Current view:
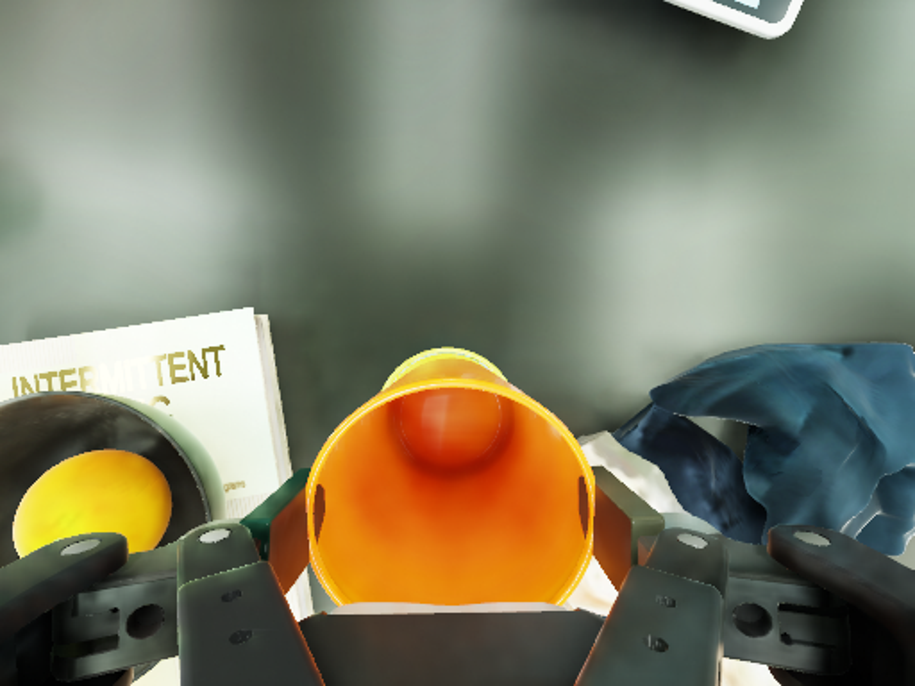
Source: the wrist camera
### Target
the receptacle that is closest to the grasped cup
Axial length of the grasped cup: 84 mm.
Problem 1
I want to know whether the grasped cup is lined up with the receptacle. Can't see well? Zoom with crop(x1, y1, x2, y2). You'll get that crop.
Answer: crop(270, 230, 640, 600)
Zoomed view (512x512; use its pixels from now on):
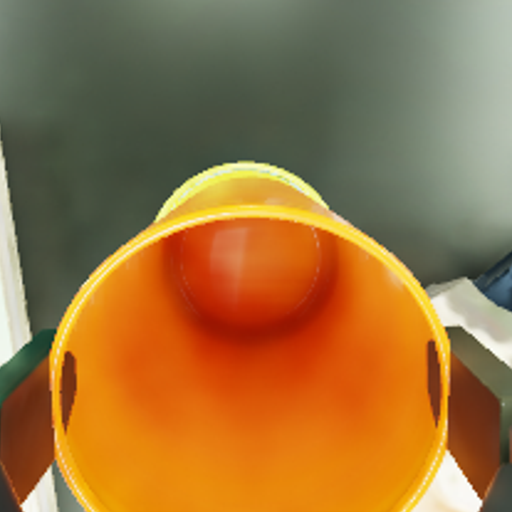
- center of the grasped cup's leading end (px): [249, 258]
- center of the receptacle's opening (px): [245, 261]
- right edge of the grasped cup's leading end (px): [328, 258]
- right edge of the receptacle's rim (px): [338, 260]
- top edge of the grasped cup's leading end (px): [249, 180]
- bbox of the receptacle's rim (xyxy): [153, 168, 337, 354]
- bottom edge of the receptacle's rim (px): [245, 355]
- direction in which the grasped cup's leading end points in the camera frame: [-0.02, -0.16, 0.99]
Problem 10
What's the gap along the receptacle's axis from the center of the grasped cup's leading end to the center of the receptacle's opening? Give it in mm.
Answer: Unclear when looking along the axis: about 32 to 57 mm. A side view would help.
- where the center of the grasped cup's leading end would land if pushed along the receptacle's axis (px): [247, 242]
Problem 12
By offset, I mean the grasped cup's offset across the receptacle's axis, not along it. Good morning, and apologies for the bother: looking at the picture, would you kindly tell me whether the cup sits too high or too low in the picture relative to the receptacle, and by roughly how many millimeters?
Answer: Too high, by 7.3 mm
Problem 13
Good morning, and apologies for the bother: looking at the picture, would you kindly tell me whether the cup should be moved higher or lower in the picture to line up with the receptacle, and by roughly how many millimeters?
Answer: Lower, by 7.3 mm
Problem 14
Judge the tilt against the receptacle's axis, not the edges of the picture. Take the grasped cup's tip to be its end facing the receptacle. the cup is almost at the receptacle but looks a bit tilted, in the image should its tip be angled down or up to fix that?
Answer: its tip should be angled down.
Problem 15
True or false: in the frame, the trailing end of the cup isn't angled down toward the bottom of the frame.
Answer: False
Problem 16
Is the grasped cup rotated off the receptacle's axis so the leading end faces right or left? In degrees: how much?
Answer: right, 1°
